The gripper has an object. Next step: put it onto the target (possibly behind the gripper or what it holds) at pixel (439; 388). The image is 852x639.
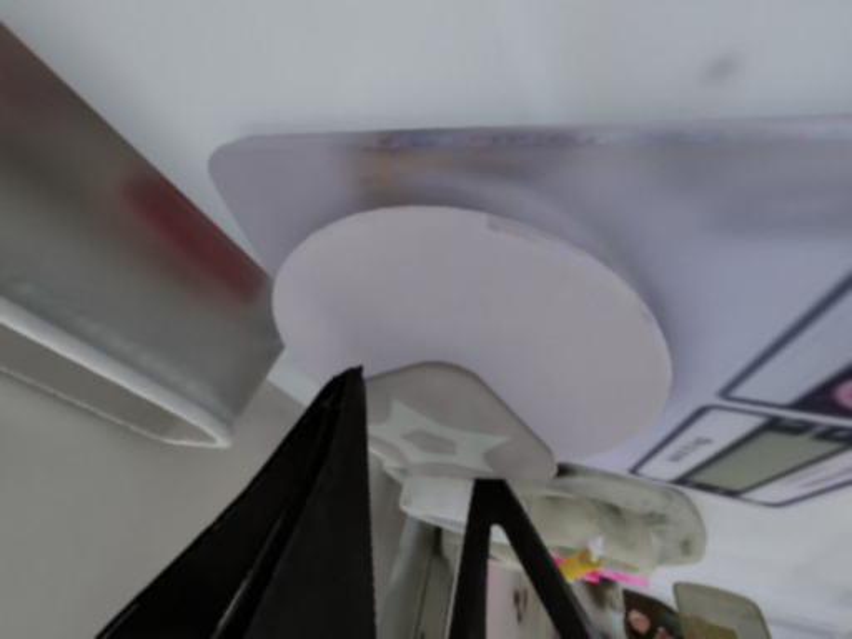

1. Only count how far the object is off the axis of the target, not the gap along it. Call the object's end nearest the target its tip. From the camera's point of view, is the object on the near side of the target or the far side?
The far side.

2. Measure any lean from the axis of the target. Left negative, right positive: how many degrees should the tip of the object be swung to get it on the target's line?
3.0°

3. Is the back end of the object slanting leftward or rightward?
It slants rightward.
